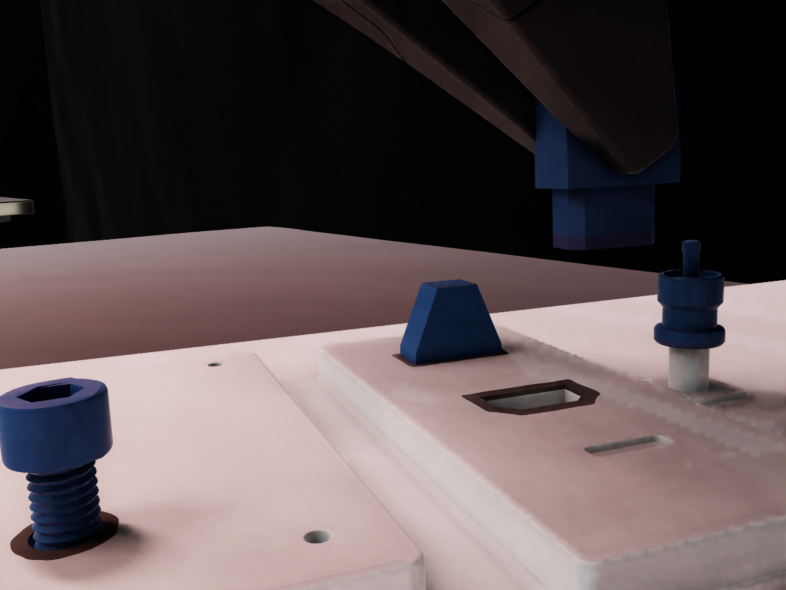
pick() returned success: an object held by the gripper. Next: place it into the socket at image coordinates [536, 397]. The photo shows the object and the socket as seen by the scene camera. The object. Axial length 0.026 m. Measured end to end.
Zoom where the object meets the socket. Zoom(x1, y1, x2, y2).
zoom(380, 30, 780, 430)
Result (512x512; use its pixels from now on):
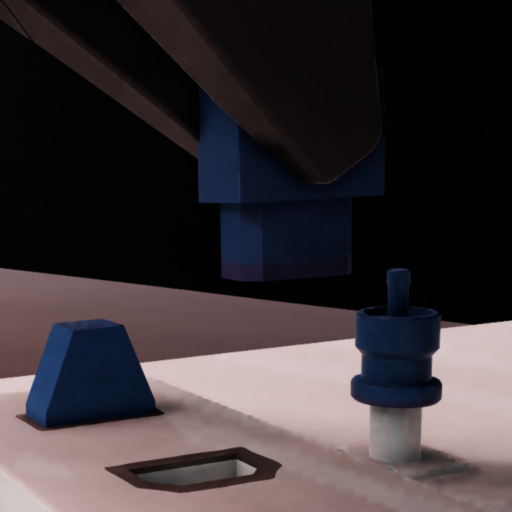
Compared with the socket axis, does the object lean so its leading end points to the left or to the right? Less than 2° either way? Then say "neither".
neither
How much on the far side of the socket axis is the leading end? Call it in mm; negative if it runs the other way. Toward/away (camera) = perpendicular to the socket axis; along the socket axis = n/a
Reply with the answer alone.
-2.2
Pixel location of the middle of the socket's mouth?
[200, 470]
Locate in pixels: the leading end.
[290, 275]
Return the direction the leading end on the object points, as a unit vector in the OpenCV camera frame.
[0.05, 0.99, 0.15]
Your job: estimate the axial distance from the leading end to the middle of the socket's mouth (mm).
28.4 mm
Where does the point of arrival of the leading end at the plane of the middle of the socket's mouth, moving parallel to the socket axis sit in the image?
[288, 477]
